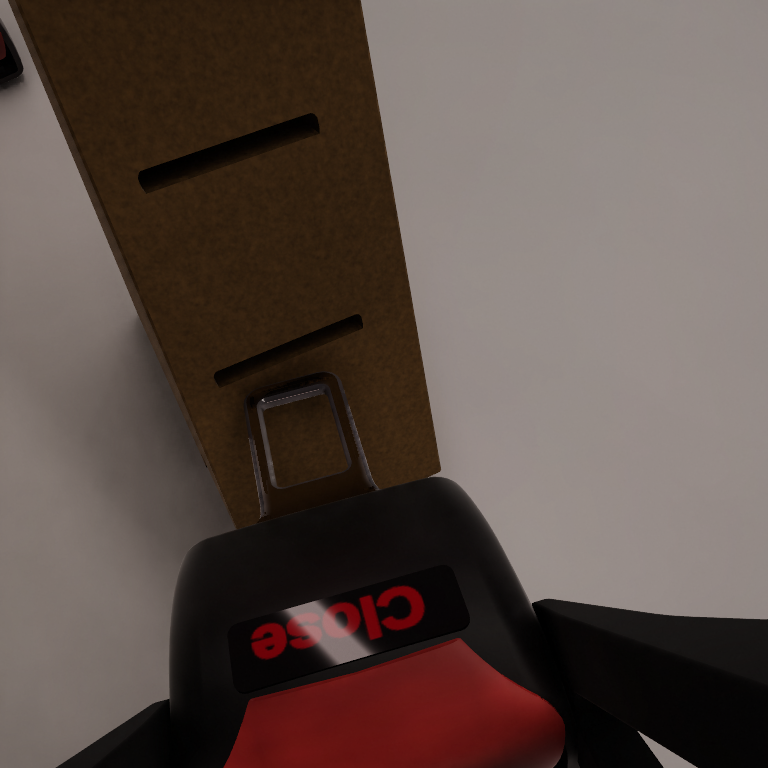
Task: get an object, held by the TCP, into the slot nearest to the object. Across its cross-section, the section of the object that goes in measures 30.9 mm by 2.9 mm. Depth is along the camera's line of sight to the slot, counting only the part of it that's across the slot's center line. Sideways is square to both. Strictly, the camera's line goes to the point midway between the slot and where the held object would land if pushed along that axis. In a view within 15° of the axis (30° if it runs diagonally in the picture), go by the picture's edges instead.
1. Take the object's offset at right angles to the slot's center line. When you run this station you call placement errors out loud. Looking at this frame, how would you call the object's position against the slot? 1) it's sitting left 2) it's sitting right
1
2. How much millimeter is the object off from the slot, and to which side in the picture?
3.8 mm to the left
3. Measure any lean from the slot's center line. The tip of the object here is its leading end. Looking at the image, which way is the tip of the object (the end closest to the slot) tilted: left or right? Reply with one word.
right
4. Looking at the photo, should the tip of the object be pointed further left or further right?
It should be pointed further left.
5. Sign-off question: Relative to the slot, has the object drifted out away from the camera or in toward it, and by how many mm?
Out away from the camera, 5.7 mm
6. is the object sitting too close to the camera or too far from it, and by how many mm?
too far from the camera, 5.7 mm
